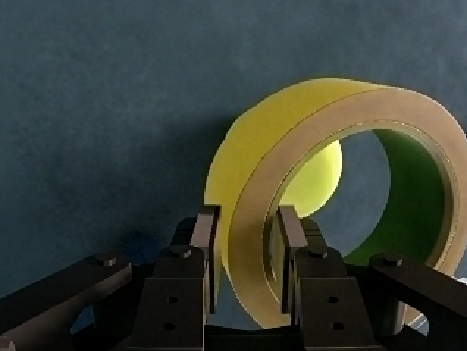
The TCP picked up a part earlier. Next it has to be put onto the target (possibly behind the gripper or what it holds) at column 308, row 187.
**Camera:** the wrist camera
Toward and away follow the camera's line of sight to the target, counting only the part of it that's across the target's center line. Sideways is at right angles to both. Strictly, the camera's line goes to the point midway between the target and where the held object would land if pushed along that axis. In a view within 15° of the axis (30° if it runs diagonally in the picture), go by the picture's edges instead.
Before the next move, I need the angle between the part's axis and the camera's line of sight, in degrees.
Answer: 29

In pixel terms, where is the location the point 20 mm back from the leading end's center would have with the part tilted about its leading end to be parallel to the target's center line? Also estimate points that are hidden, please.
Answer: x=341, y=212

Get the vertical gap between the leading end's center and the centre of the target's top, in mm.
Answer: 11.4

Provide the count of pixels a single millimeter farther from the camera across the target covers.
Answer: 1.6

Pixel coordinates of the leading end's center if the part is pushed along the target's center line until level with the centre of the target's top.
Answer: x=307, y=181

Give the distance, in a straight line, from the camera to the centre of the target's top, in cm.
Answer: 21.5 cm

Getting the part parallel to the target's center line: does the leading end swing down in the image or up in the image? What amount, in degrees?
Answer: 2° up

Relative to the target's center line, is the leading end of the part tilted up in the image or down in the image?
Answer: down

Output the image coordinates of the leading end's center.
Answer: x=319, y=191

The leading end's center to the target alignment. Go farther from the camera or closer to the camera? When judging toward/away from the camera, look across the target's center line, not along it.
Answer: farther

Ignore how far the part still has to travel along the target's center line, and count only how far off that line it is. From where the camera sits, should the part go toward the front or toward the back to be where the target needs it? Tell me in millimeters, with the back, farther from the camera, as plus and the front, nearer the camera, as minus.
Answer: +2.8 mm

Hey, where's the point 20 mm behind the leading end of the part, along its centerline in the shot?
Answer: x=337, y=206

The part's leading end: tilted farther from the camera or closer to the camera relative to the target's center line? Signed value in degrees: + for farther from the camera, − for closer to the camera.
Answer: 12
